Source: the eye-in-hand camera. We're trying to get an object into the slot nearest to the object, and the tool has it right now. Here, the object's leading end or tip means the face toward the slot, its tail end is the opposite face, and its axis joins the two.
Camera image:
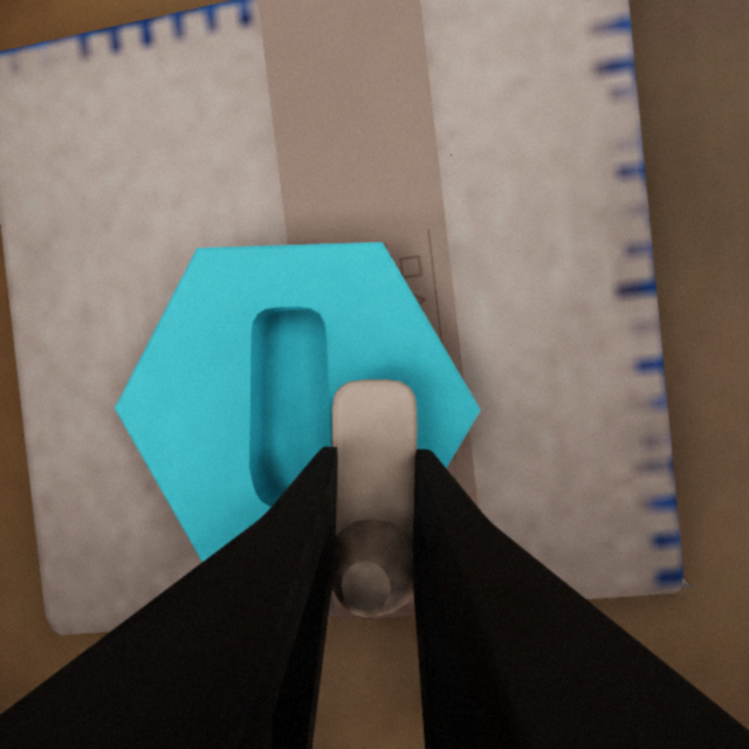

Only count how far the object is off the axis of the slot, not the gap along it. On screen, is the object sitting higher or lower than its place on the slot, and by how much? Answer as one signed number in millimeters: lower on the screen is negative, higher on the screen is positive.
-15.7 mm
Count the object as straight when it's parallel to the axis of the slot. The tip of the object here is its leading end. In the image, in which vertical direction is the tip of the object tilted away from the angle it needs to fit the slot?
Down
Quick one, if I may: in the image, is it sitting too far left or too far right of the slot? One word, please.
right
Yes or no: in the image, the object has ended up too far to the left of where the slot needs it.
No
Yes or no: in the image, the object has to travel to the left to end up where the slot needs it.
Yes
